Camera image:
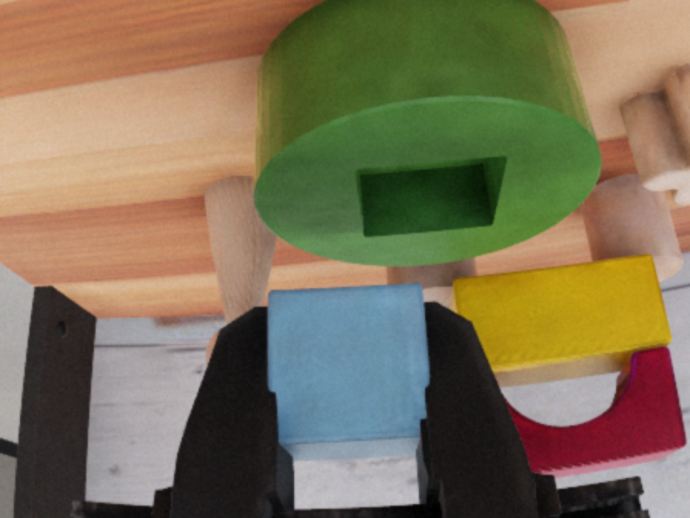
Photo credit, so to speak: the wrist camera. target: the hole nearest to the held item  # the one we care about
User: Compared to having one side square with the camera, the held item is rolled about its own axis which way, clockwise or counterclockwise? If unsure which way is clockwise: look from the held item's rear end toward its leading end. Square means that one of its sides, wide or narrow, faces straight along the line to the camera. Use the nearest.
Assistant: counterclockwise

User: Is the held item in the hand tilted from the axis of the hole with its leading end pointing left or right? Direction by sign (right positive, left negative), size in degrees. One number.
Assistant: +1

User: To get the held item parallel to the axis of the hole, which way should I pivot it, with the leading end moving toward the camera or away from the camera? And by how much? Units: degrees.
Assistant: 0°

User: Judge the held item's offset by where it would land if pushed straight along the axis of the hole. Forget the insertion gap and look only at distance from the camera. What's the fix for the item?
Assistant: Move it away from the camera.

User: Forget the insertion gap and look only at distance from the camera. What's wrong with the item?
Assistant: Too close to the camera.

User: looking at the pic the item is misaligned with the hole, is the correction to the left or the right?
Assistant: to the right

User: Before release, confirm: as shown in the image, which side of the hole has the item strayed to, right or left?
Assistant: Left

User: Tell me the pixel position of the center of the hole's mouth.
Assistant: (430, 200)

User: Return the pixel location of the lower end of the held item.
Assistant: (348, 311)

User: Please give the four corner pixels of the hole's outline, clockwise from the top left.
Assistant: (354, 169), (507, 155), (492, 225), (364, 237)

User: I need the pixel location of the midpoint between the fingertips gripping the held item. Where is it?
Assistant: (350, 339)

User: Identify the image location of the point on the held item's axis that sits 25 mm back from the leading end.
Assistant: (353, 431)

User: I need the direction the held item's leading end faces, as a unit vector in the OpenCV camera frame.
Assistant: [-0.04, -0.81, 0.58]

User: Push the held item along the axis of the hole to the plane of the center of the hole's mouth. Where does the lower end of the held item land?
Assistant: (342, 202)
